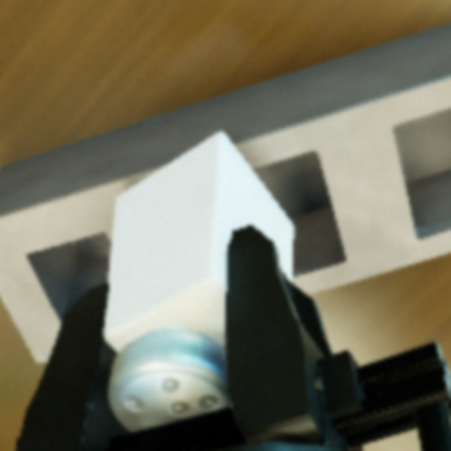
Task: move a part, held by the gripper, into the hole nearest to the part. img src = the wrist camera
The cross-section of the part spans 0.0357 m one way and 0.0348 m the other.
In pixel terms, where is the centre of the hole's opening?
(270, 226)
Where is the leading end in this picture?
(205, 211)
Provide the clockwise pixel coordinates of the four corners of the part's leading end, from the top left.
(111, 198), (221, 128), (297, 224), (190, 284)
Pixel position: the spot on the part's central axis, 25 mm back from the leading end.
(201, 269)
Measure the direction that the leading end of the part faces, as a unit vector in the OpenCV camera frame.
[0.05, -0.47, 0.88]
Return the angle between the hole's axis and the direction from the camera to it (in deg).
29
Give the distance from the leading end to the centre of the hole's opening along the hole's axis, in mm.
3.1
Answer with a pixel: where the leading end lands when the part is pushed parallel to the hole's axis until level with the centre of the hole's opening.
(205, 206)
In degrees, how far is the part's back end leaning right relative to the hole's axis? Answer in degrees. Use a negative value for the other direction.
0
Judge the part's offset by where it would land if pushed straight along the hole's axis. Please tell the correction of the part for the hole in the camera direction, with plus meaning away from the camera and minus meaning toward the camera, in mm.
+6.4 mm
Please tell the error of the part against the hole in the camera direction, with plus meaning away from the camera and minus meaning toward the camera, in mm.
-6.4 mm
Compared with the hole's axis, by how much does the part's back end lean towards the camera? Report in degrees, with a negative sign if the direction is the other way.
-5
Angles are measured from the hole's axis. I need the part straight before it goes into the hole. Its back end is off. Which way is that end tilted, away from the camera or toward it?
Away from the camera.
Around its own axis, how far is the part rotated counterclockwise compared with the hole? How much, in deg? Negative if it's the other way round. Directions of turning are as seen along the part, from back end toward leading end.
17
